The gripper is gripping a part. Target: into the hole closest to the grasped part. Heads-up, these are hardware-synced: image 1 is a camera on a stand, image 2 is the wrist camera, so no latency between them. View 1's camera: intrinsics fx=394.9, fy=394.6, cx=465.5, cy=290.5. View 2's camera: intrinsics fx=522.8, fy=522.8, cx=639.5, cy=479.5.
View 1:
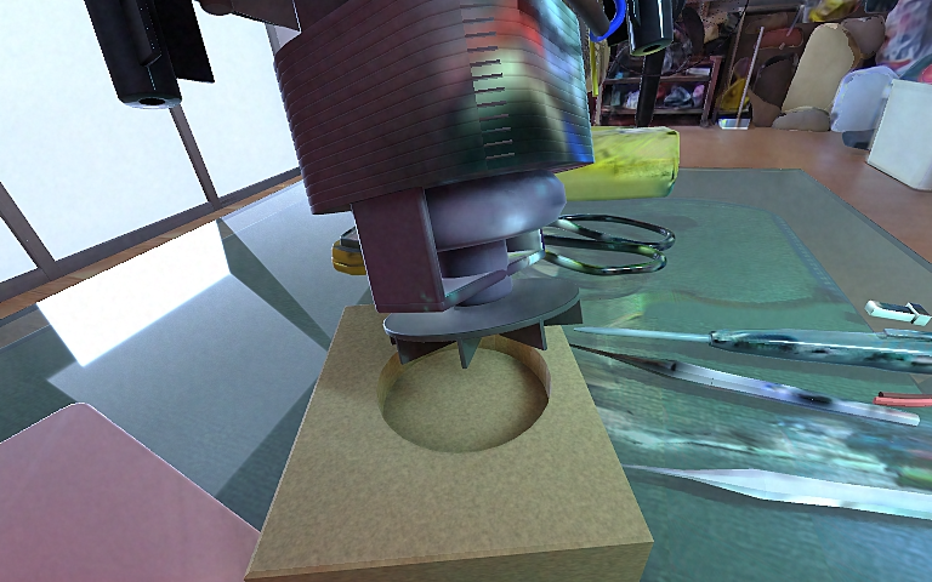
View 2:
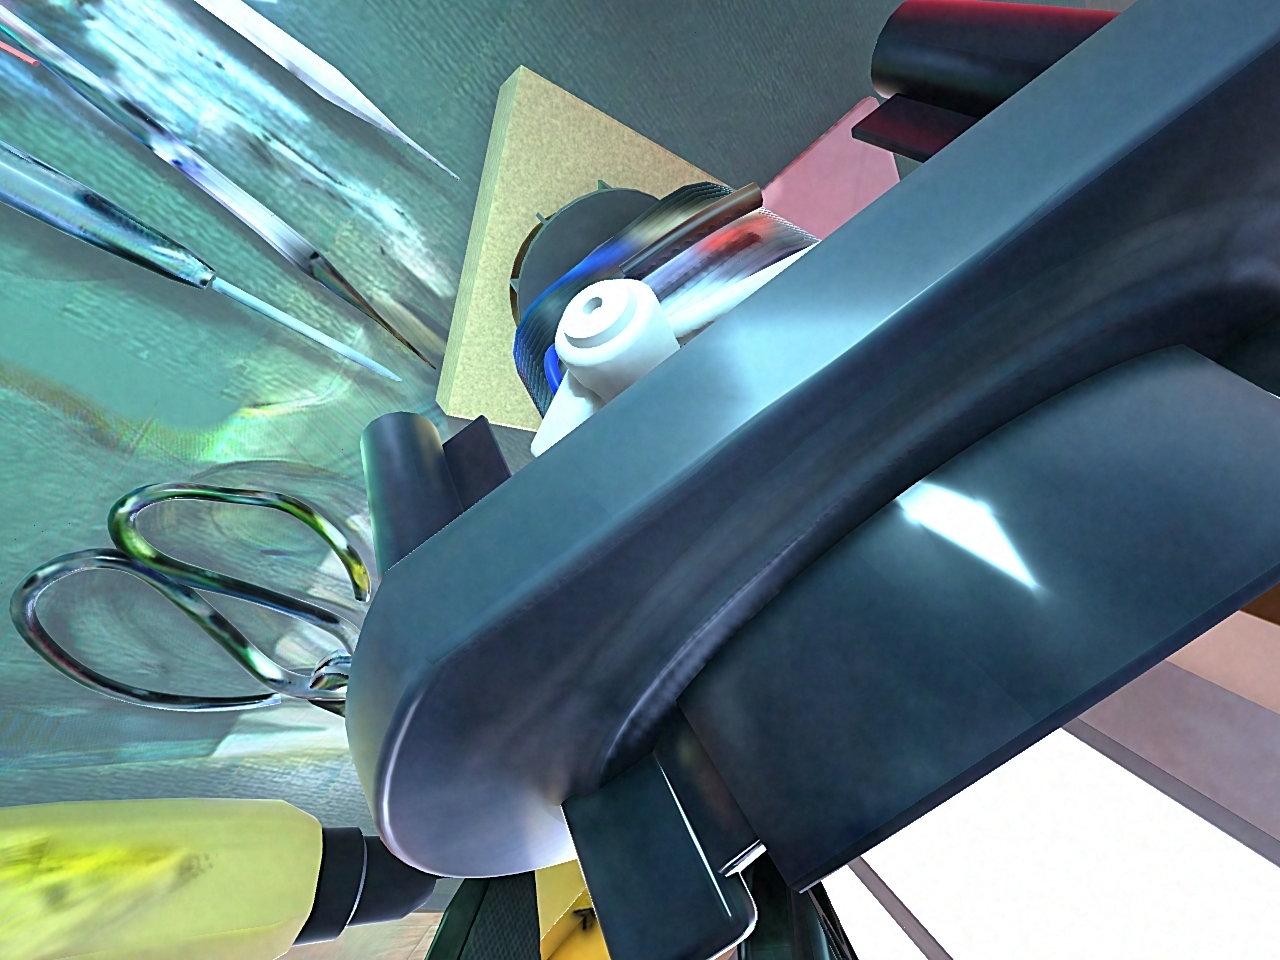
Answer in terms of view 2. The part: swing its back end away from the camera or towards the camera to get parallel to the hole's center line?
Towards
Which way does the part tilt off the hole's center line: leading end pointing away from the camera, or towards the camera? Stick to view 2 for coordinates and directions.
Towards
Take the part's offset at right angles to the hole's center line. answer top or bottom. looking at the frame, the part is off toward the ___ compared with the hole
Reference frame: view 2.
top
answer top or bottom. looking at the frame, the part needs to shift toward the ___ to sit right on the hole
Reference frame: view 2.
bottom
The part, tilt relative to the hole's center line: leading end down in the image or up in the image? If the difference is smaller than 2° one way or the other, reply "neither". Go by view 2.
Up
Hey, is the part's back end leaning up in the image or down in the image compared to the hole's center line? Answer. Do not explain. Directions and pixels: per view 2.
Down
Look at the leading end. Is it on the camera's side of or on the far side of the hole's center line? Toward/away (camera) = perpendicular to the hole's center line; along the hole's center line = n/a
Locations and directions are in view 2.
Camera's side
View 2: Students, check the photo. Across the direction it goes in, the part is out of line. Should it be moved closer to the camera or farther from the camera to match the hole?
Farther
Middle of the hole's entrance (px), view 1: [463, 377]
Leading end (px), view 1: [484, 329]
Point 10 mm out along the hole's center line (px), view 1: [461, 357]
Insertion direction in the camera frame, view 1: [0.06, 0.85, 0.53]
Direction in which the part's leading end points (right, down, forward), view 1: [0.18, 0.96, 0.19]
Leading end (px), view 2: [600, 281]
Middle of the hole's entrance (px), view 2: [590, 297]
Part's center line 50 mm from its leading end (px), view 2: [665, 352]
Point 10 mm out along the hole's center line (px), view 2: [601, 299]
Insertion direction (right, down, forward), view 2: [-0.48, -0.34, 0.81]
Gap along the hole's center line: 25.8 mm
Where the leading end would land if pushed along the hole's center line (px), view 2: [573, 280]
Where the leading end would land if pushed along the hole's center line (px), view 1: [487, 383]
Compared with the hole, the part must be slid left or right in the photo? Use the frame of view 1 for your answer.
Left
